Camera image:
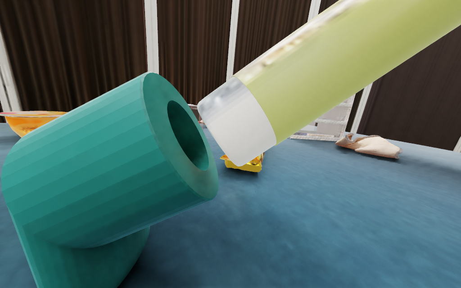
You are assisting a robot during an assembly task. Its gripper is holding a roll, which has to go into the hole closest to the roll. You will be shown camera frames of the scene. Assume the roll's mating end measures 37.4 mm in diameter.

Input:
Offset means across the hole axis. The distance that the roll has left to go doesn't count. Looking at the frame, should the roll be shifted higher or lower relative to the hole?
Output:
Higher
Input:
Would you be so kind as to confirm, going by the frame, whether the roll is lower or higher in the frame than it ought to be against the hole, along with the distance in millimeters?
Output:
Lower, 5.6 mm
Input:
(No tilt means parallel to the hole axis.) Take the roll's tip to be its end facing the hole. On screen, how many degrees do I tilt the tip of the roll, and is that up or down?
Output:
9°, up
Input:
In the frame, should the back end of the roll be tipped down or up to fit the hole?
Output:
down
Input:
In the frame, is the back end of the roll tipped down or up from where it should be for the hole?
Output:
up
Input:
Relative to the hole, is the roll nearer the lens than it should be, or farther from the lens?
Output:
Nearer
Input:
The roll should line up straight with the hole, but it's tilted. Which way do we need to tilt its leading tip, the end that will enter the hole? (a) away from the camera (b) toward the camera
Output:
a
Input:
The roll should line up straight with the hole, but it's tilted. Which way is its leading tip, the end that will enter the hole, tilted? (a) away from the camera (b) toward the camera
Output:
b
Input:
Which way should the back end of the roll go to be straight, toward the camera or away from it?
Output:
Toward the camera, by 2°.
